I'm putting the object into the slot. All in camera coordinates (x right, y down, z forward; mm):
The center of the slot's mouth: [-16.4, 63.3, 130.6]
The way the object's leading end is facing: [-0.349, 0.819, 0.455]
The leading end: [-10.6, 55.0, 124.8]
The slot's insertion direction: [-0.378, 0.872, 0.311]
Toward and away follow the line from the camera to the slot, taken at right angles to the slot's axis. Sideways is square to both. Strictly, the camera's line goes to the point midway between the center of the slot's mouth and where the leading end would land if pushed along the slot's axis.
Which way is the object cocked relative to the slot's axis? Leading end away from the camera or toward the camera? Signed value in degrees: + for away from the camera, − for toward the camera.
9
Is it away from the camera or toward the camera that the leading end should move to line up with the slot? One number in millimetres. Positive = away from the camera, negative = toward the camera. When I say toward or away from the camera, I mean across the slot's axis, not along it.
2.3
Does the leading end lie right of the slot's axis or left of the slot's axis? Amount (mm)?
2.3 mm right
